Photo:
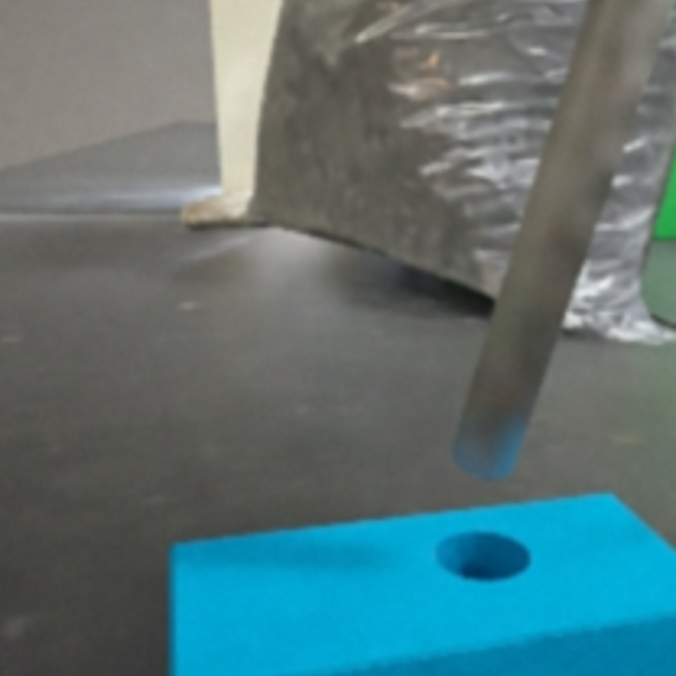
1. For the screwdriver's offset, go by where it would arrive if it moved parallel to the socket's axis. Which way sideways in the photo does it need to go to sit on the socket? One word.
right
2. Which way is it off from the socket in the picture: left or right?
Left
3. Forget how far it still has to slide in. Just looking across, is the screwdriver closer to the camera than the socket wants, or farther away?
closer
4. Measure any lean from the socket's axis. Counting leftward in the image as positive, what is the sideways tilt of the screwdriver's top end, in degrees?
-13°
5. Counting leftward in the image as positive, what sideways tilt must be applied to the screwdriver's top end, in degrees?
13°
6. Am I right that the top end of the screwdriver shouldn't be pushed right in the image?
Yes
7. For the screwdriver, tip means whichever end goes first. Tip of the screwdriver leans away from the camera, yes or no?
Yes
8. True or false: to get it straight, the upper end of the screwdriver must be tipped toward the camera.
False
